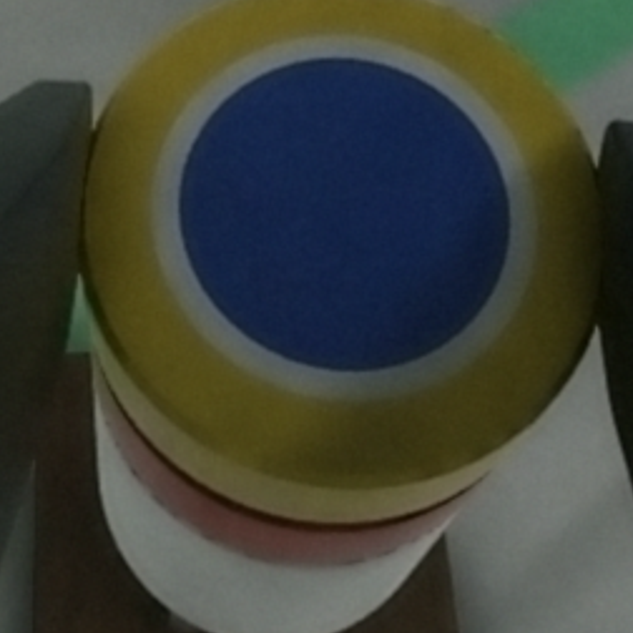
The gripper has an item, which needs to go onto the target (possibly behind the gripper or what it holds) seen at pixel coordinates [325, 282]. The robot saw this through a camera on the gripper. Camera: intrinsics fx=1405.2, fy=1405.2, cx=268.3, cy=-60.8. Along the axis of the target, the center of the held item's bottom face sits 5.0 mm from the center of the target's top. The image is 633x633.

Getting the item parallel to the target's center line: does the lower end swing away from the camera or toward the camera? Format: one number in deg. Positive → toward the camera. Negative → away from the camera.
2

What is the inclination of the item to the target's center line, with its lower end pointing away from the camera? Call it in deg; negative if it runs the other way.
2

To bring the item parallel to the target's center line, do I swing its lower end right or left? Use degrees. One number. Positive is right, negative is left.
-1

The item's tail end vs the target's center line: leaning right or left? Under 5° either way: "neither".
neither

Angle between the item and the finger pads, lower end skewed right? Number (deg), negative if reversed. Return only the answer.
0
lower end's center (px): [329, 264]
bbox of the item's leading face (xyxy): [85, 50, 571, 523]
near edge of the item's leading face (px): [253, 510]
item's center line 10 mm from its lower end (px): [341, 219]
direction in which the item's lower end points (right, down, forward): [-0.06, 0.54, 0.84]
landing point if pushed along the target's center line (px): [322, 287]
